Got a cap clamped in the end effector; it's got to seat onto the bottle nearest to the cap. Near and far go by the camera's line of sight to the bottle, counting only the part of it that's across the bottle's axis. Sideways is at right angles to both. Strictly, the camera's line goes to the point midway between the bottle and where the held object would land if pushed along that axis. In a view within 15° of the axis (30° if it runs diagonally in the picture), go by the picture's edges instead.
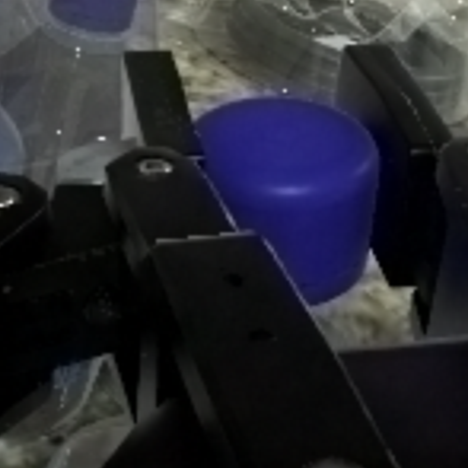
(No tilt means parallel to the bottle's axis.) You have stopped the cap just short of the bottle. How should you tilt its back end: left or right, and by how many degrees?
Right, 13°
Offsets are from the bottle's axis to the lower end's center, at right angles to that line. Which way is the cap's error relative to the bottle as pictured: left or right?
Left
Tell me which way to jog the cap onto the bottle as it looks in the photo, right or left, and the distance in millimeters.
Right, 7.9 millimeters
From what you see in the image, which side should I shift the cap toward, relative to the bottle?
The right
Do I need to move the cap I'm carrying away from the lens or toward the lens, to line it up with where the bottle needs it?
I need to move it away from the lens.
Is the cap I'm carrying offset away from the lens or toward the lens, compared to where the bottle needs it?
It's offset toward the lens.
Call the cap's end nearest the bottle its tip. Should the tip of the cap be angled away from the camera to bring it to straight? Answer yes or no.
no
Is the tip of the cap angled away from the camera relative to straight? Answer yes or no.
yes
